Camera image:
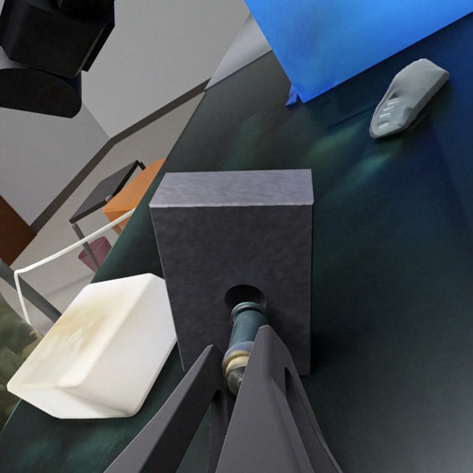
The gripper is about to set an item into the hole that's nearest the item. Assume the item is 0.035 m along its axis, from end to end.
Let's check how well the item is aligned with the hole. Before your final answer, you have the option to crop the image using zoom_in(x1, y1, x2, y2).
zoom_in(190, 290, 340, 440)
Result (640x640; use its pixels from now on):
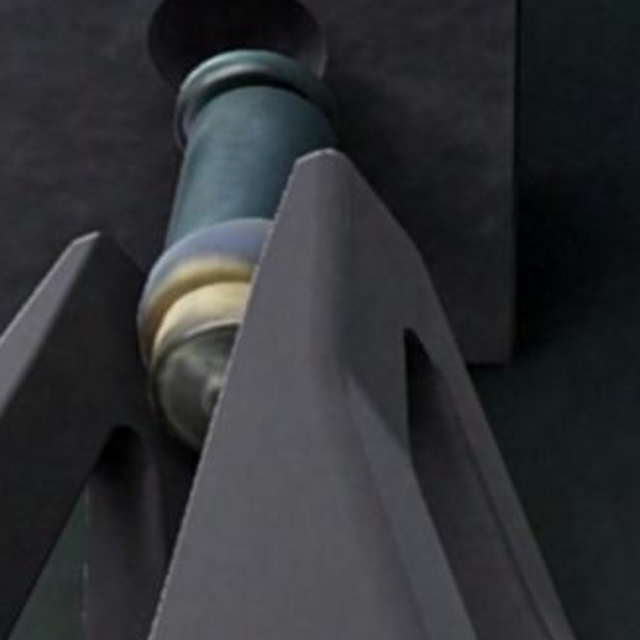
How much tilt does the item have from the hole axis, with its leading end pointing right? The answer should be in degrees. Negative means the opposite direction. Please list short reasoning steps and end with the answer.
Leading end at [257, 112]
20 mm back along its center line: [239, 269]
If it were straight, that would be at [238, 284]
The difference has a component of 0.2 px left
At about 12.42 px/mm, that's 0.2 / 12.42 = 0.0 mm
Its back end leans asin(0.0 / 20) = 0° that way
So: 0
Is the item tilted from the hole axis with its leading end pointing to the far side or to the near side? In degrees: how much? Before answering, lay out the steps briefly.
If it were straight, the item would be seen about 44° from end-on
It's seen about 39° from end-on
Its back end leans 44 - 39 = 5° to the near side, so its leading end points to the far side
So: 5 degrees to the far side
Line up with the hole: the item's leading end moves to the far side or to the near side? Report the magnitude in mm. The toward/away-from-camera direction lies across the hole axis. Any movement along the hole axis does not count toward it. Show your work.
Leading end at [257, 112], hole at [237, 47]
Gap along the axis ≈ 3.5 mm
Pushed straight in, it lands at [260, 85]
Its miss has a component of 35.2 px to the far side
Scale that way ≈ 8.28 px/mm
Offset = 35.2 / 8.28 = 4.3 mm
So: 4.3 mm to the near side
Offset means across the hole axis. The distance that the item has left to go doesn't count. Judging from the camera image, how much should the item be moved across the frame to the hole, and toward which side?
2.5 mm toward the left
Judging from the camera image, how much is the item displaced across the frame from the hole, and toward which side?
2.5 mm toward the right
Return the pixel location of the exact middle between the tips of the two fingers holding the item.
[243, 242]
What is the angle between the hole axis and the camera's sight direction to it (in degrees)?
42
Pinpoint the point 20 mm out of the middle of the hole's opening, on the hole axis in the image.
[215, 211]
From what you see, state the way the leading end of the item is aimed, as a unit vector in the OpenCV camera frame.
[0.10, -0.48, 0.87]
